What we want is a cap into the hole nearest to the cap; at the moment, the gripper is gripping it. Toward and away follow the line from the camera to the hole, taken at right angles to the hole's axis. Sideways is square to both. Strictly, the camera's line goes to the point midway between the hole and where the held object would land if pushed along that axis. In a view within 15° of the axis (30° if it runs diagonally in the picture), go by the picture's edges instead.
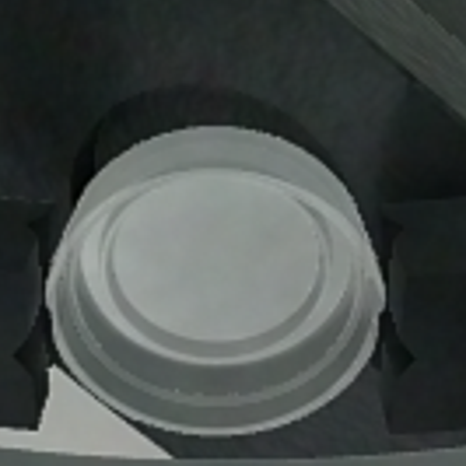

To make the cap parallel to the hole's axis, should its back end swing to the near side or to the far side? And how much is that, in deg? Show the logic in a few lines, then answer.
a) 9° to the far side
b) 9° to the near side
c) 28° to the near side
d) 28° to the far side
Leading end at (216, 255)
10 mm back along its center line: (215, 305)
If it were straight, that would be at (188, 307)
The difference has a component of 11.5 px to the near side
At about 7.68 px/mm, that's 11.5 / 7.68 = 1.5 mm
Its back end leans asin(1.5 / 10) = 9° that way, so its leading end points to the far side
=> a

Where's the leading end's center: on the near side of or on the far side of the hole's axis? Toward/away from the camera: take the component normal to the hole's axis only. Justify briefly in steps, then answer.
Leading end at (216, 255), hole at (207, 217)
Gap along the axis ≈ 4.3 mm
Pushed straight in, it lands at (226, 234)
Its miss has a component of 7.0 px to the far side
Scale that way ≈ 7.27 px/mm
Offset = 7.0 / 7.27 = 1.0 mm
=> Far side

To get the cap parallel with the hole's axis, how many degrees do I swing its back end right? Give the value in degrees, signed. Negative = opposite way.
-12

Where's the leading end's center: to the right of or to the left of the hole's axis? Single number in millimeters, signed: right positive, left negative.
2.7
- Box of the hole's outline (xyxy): [71, 84, 356, 331]
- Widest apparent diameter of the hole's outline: 294 px
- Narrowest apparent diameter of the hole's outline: 237 px
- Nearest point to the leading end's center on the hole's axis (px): (196, 237)
